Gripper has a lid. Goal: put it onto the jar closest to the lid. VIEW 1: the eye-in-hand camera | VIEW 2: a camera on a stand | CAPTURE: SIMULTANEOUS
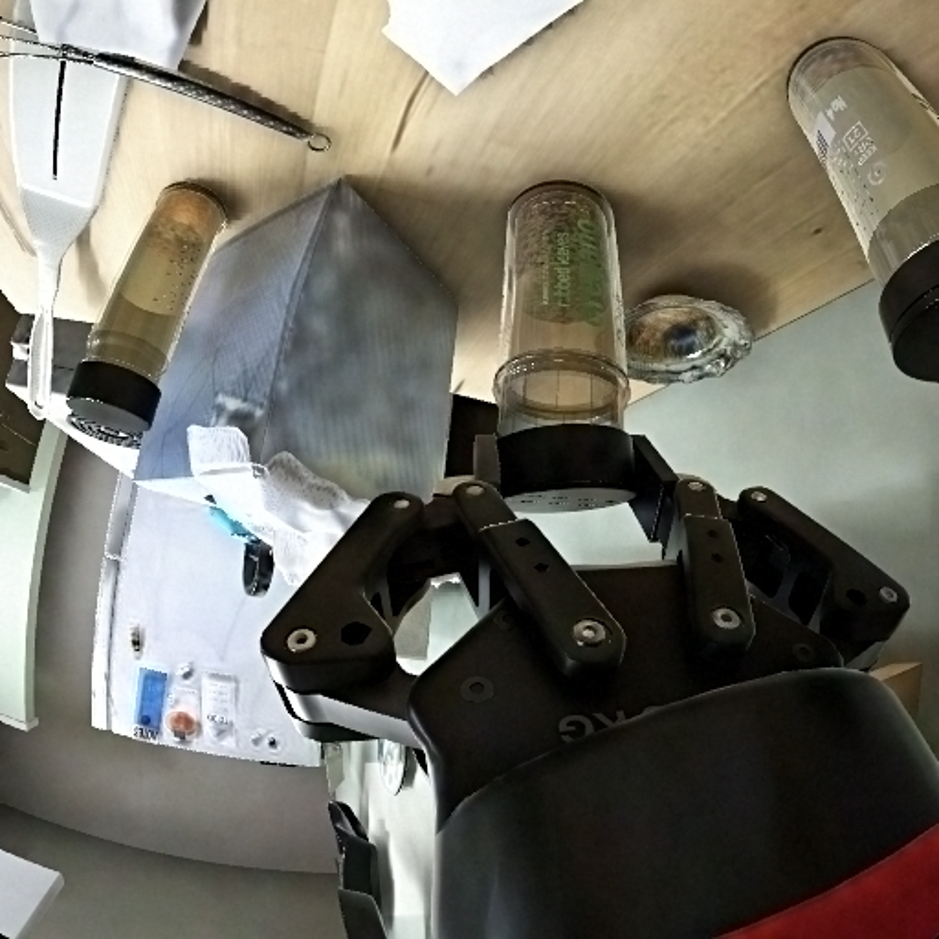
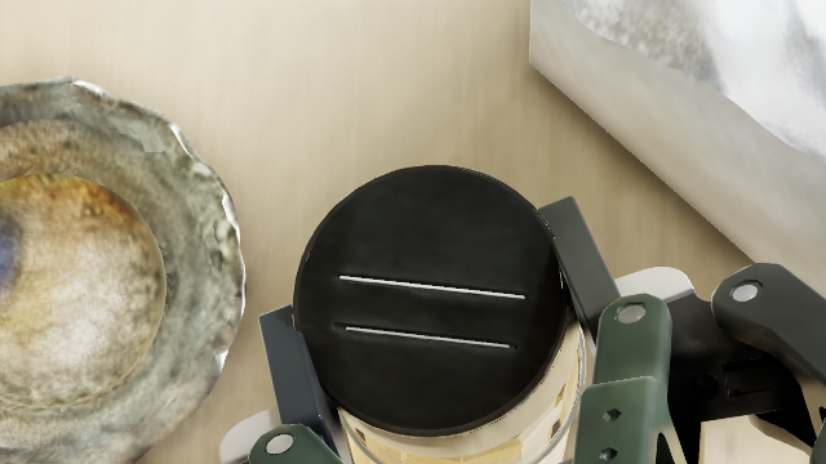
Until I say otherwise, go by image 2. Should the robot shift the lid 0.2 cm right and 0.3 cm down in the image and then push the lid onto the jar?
No. Swing the lid's rear end 7° right, pivoting on its leading end. Then make that move, and slide it straight on.
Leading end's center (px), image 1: (560, 446)
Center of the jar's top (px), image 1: (560, 433)
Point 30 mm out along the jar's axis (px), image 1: (556, 520)
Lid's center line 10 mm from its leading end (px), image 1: (562, 474)
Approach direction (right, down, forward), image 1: [0.09, -0.96, 0.26]
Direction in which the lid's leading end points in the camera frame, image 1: [-0.02, -0.97, 0.24]
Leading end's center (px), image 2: (444, 323)
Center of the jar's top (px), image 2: (456, 345)
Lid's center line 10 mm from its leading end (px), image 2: (437, 310)
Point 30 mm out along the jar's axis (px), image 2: (455, 305)
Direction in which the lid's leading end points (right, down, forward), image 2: [0.14, 0.26, 0.96]
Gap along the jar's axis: 0.3 cm
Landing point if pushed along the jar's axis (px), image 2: (444, 327)
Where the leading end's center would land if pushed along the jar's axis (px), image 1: (561, 437)
